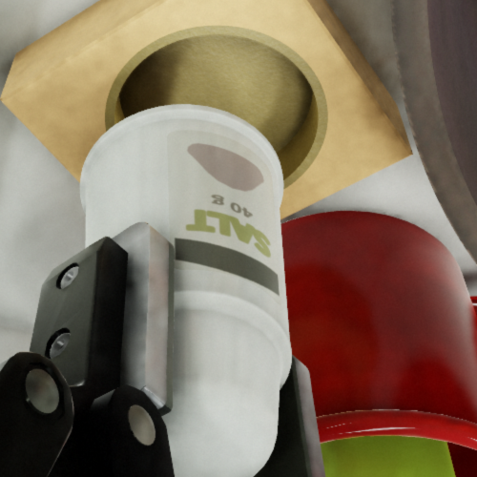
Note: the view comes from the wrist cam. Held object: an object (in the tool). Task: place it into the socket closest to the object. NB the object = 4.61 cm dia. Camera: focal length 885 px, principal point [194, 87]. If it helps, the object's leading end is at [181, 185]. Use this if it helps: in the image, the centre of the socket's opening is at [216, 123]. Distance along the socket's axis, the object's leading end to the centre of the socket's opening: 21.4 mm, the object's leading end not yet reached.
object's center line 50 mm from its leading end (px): [187, 362]
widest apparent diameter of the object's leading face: 202 px
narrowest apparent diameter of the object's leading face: 156 px
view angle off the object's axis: 39.6 degrees
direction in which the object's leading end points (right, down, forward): [-0.03, -0.55, 0.84]
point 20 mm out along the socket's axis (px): [217, 173]
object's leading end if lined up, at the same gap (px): [217, 177]
